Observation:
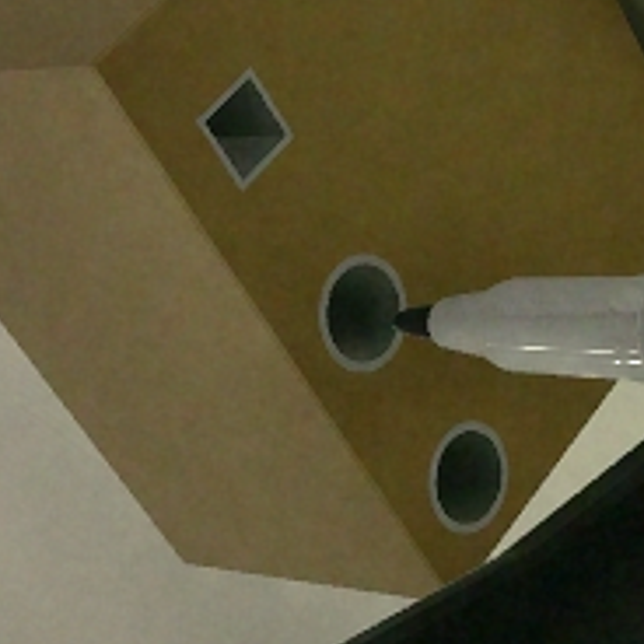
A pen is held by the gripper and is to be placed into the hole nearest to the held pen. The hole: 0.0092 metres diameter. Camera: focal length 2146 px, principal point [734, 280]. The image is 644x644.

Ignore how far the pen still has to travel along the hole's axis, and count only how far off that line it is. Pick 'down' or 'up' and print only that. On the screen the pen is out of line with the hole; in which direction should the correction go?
up

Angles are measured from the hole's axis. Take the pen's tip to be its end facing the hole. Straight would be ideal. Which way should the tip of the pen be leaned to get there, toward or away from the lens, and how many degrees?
Toward the lens, 5°

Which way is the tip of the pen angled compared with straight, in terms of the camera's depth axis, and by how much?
Away from the camera, 5°

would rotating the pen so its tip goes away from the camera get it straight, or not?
no
